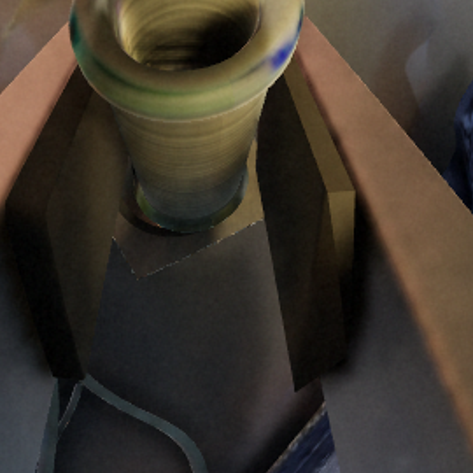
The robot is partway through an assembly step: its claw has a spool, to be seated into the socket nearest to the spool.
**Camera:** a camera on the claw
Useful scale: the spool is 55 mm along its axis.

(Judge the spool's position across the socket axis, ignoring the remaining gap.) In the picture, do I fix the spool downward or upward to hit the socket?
Fix it downward in the picture.
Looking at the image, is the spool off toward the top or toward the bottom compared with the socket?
It's off toward the top of the image.
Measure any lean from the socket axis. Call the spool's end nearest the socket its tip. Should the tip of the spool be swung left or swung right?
It should be swung left.
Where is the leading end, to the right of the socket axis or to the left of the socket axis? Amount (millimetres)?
2.8 mm right
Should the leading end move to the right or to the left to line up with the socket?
Left
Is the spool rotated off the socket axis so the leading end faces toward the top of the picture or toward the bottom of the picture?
Down
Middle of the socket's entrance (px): [175, 176]
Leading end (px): [191, 179]
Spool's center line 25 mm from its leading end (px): [185, 137]
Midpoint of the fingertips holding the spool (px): [189, 96]
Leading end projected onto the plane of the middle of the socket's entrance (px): [189, 173]
